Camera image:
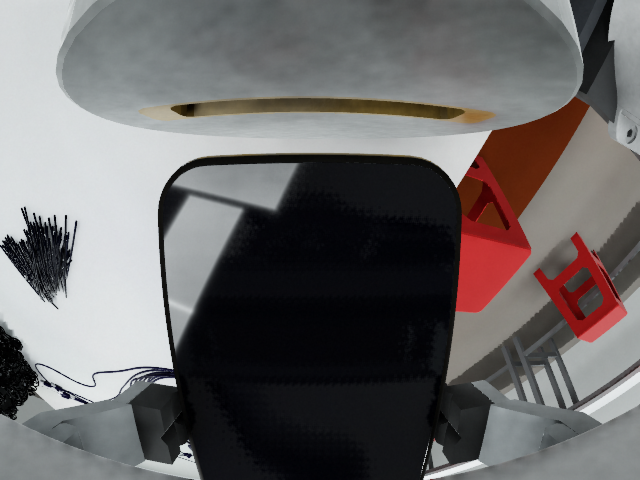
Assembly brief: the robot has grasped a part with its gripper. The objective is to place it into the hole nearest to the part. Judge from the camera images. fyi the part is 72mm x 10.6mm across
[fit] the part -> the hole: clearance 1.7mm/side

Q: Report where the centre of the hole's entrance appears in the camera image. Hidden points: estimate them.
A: [319, 105]
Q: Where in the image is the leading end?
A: [309, 154]
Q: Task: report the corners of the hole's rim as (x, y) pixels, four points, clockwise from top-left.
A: [165, 106], [470, 110], [448, 120], [185, 117]
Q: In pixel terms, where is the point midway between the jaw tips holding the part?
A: [310, 414]
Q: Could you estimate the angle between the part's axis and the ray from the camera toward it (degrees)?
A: 81°
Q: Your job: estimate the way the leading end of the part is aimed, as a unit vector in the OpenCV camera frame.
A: [0.00, -0.99, -0.11]
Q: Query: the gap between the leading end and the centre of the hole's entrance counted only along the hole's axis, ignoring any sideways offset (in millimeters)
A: 13.2 mm
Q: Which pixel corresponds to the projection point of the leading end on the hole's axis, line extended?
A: [319, 157]
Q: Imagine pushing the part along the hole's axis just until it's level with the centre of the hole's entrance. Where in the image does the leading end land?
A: [309, 99]
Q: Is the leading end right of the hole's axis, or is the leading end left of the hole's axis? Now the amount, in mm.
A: Left, 2.4 mm
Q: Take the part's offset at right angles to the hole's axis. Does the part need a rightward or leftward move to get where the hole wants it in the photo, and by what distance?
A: Rightward, 2.4 mm
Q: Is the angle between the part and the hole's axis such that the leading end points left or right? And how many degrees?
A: 0°
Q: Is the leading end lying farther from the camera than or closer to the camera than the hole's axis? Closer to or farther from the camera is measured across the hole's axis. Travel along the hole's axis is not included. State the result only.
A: Closer
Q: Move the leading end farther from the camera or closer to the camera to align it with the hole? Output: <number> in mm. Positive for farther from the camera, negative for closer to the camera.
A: 5.9
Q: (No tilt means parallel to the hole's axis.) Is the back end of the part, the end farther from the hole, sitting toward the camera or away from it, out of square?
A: Toward the camera
